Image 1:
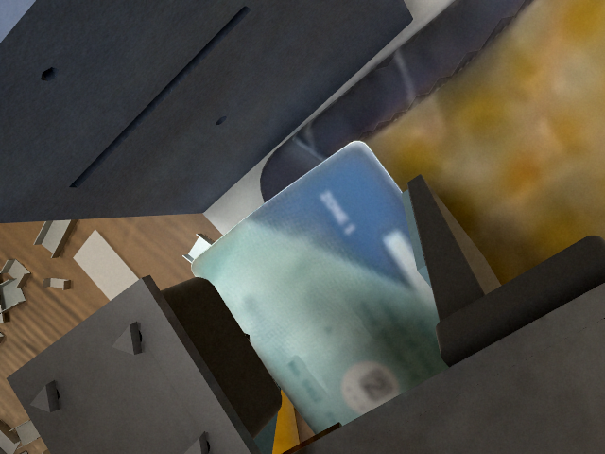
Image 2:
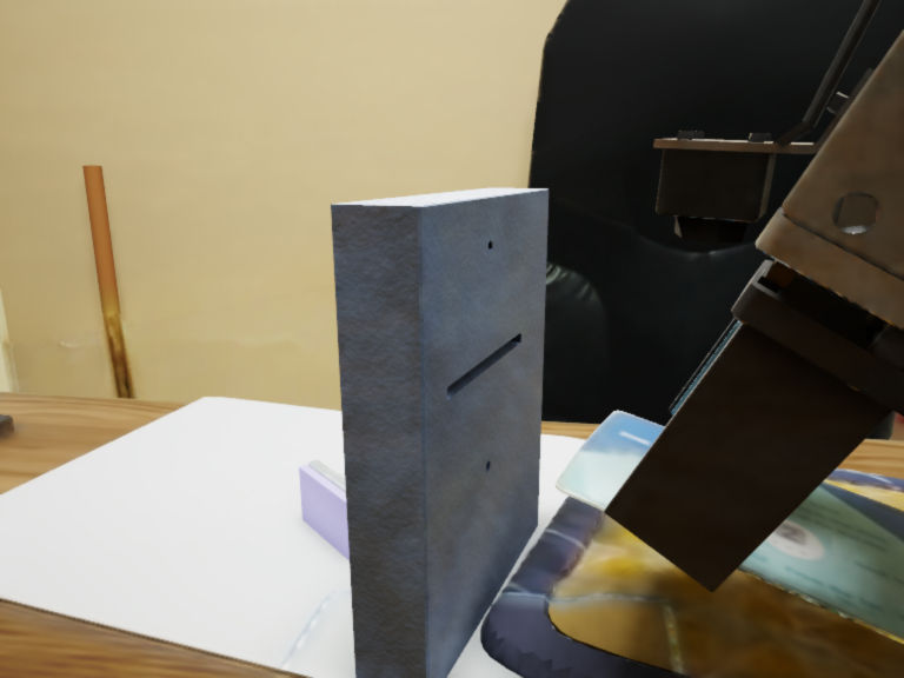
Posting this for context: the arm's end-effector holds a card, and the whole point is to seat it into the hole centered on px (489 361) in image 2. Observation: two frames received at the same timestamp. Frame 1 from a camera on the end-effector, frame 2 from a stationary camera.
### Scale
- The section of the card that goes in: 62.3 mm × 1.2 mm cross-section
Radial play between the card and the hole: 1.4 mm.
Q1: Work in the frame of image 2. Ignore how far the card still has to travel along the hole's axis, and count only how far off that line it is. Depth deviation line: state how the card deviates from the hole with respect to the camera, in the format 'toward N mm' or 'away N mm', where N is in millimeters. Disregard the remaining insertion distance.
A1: away 8 mm
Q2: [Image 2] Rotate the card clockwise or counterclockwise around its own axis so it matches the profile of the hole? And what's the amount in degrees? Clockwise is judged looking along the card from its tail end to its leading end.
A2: Clockwise, 1°
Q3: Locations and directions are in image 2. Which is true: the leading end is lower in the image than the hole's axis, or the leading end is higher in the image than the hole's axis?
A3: Lower
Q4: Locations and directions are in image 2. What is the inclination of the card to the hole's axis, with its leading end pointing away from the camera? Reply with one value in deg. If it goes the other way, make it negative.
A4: 0
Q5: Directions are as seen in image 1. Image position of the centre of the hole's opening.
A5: [155, 102]
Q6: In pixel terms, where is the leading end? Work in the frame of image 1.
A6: [266, 201]
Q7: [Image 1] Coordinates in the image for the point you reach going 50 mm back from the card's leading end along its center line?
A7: [374, 346]
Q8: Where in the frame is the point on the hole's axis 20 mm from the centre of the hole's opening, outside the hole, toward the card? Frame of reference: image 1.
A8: [202, 164]
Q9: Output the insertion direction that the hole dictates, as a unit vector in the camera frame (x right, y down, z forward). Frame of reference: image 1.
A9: [-0.61, -0.78, 0.17]
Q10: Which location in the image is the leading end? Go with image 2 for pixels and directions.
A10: [584, 441]
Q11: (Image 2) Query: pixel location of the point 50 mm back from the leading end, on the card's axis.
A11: [753, 509]
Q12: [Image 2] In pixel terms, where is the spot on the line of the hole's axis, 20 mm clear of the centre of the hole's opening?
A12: [550, 369]
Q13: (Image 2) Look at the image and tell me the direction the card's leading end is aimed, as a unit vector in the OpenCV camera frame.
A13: [-0.86, -0.31, 0.40]
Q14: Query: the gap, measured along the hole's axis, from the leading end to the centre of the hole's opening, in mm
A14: 32 mm
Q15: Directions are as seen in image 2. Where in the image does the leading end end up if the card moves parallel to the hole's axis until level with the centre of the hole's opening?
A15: [488, 426]
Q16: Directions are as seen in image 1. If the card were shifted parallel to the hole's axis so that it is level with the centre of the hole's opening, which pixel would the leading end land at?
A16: [199, 113]
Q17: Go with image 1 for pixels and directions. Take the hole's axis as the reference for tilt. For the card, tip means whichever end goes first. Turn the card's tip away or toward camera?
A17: away
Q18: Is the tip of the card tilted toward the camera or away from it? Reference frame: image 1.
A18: toward
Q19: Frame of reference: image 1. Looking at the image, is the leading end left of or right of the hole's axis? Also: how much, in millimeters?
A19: Right, 7 mm
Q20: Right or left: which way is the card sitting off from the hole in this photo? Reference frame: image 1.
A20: right
